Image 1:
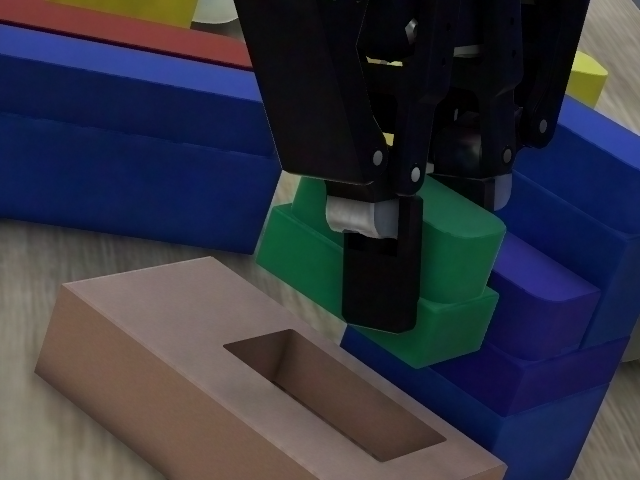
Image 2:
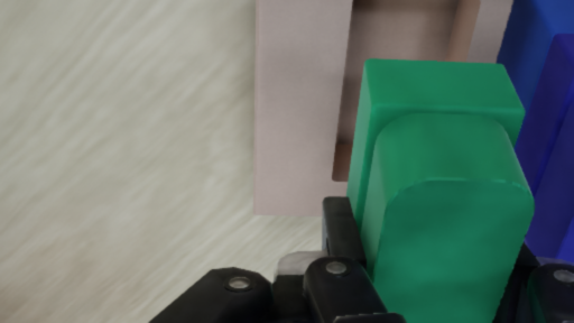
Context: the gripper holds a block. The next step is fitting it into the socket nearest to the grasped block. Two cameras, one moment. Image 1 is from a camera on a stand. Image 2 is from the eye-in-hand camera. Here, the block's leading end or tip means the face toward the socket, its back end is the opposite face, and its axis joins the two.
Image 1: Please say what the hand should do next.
It's lined up and straight, so push it straight in.
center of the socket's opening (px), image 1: [334, 392]
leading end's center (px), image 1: [366, 305]
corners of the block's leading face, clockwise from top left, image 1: [252, 261], [321, 247], [481, 350], [415, 370]
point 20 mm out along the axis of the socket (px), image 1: [356, 334]
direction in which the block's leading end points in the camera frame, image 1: [-0.29, 0.87, 0.39]
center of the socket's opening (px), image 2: [398, 99]
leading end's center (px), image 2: [412, 168]
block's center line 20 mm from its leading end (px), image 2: [424, 224]
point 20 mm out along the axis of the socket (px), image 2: [408, 144]
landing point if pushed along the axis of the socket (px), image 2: [396, 99]
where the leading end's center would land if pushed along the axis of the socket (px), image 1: [333, 392]
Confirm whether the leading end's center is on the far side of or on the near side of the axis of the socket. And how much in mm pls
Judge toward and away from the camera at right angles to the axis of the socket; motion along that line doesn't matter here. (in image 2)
0.2 mm to the near side
